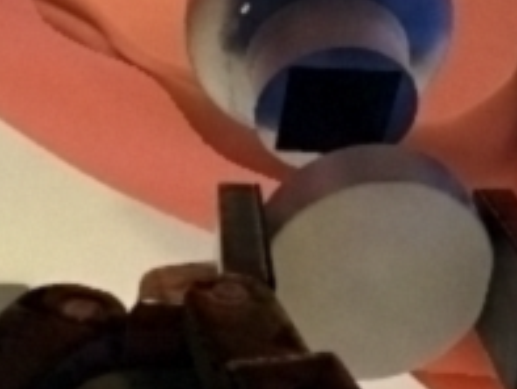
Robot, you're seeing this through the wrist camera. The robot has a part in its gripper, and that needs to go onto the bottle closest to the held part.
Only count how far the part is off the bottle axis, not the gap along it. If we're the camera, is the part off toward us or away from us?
away from us
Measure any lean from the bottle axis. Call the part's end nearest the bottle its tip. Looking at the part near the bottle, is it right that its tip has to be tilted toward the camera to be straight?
Yes
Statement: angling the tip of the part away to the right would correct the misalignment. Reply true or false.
true
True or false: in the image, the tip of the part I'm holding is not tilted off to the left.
False
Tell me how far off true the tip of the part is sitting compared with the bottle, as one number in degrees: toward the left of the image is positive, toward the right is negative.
3°
